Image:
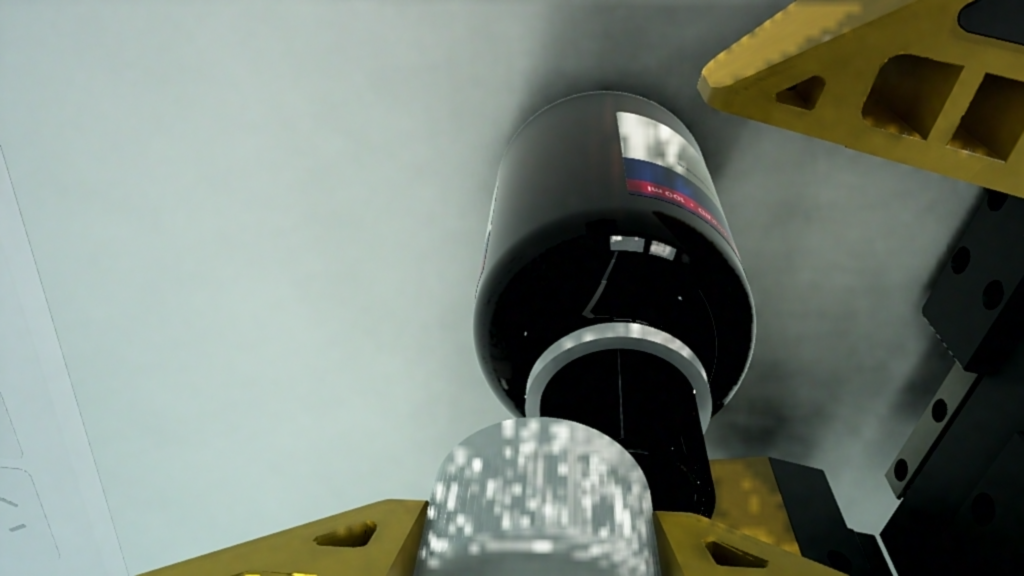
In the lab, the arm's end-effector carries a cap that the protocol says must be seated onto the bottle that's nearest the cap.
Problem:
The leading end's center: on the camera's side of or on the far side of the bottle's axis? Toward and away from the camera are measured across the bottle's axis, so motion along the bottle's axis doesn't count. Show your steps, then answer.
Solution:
Leading end at (540, 505), bottle at (624, 503)
Gap along the axis ≈ 3.6 mm
Pushed straight on, it lands at (541, 483)
Its miss has a component of 19.3 px towards the camera
Scale that way ≈ 5.41 px/mm
Offset = 19.3 / 5.41 = 3.6 mm
=> camera's side
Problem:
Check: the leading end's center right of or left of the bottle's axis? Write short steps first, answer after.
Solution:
Leading end at (540, 505), bottle at (624, 503)
Gap along the axis ≈ 3.6 mm
Pushed straight on, it lands at (541, 483)
Its miss has a component of 83.4 px left
Scale that way ≈ 7.74 px/mm
Offset = 83.4 / 7.74 = 10.8 mm
=> left
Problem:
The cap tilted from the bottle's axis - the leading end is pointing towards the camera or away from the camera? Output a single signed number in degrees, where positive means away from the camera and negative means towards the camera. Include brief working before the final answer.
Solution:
If it were straight, the cap would be seen about 48° from end-on
It's seen about 42° from end-on
Its back end leans 48 - 42 = 6° towards the camera, so its leading end points away from the camera
=> 6
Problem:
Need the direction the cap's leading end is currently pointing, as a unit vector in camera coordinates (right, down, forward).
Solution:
[0.06, -0.45, 0.89]
